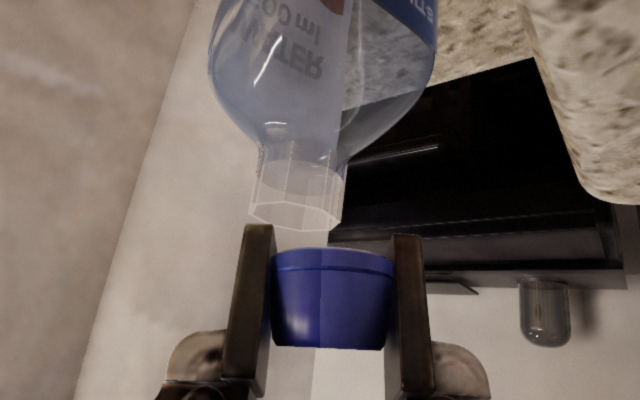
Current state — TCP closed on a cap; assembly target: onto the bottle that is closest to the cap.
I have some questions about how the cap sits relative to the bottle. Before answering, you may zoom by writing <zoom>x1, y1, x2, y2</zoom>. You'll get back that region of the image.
<zoom>120, 50, 470, 400</zoom>
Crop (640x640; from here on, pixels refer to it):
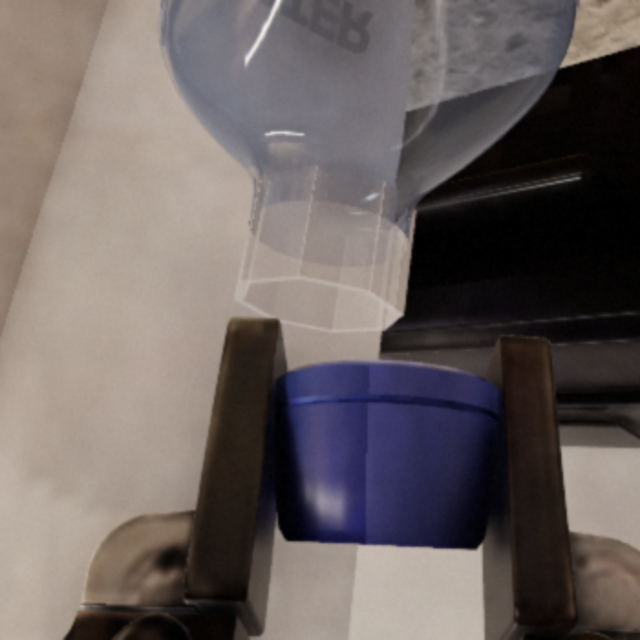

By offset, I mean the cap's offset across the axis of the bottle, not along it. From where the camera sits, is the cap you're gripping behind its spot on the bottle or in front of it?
In front

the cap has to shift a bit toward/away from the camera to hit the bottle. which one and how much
away, 3 mm

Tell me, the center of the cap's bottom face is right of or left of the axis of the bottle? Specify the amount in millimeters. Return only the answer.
right, 12 mm

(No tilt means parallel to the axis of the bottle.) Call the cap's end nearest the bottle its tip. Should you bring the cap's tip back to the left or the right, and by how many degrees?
The right, 5°

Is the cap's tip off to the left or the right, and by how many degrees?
The left, 5°
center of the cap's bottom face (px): (386, 384)
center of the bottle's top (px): (317, 307)
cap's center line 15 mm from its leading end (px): (382, 494)
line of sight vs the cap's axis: 78°
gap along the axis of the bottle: 11 mm
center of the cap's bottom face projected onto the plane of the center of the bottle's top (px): (395, 311)
